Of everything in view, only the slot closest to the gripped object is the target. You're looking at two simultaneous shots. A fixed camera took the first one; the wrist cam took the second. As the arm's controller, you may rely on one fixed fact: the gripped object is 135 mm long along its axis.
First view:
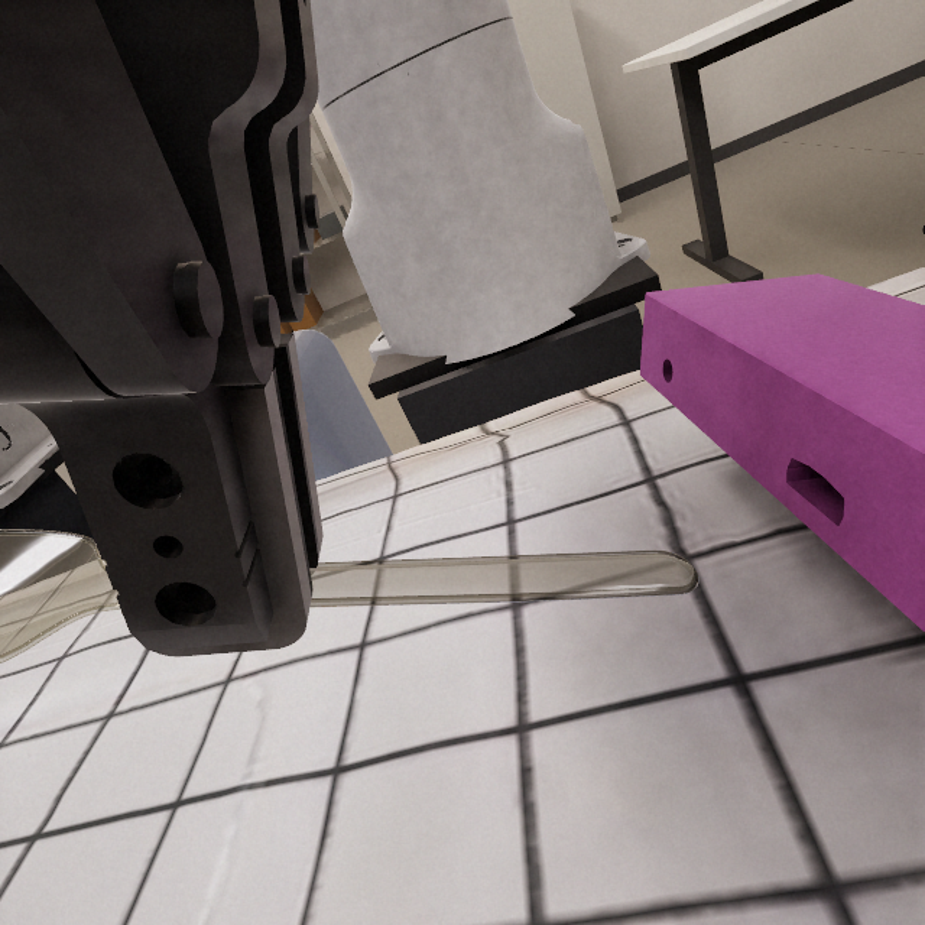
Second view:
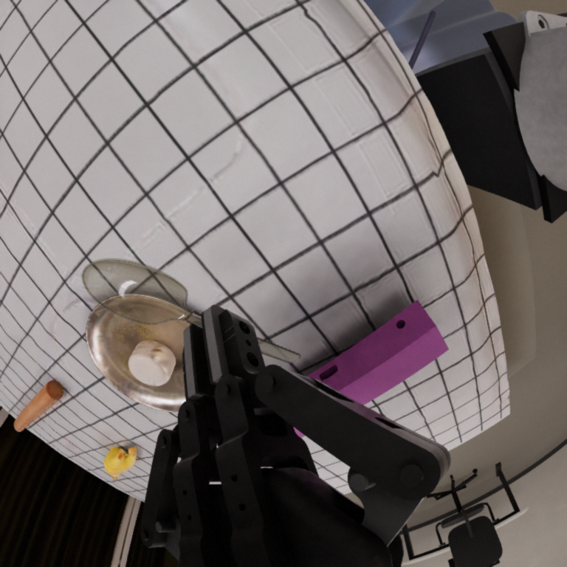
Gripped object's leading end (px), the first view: [695, 569]
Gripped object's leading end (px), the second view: [297, 359]
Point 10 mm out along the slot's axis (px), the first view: [756, 495]
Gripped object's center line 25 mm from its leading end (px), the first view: [541, 577]
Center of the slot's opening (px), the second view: [328, 373]
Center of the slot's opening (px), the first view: [814, 488]

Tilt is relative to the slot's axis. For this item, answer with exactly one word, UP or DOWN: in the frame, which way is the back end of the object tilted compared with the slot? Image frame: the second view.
DOWN

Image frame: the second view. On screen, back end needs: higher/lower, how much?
Higher, 3.4°
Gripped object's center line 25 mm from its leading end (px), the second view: [273, 350]
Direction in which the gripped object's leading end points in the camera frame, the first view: [0.99, -0.03, 0.11]

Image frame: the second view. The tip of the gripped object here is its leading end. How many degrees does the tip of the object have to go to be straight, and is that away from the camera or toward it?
5.0°, toward the camera
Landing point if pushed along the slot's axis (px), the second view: [317, 369]
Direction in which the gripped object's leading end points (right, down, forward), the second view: [0.60, 0.41, 0.69]
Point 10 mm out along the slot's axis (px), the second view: [320, 369]

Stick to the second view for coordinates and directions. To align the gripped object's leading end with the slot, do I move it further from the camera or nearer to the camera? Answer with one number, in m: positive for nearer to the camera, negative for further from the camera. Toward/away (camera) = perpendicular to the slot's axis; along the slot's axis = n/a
+0.0103

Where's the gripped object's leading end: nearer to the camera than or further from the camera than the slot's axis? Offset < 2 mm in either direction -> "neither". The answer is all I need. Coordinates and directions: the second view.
Further
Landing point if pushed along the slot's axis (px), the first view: [831, 550]

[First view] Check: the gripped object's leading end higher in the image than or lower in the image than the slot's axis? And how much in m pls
0.0104 m lower

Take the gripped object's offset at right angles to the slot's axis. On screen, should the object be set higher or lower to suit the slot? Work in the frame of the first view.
higher
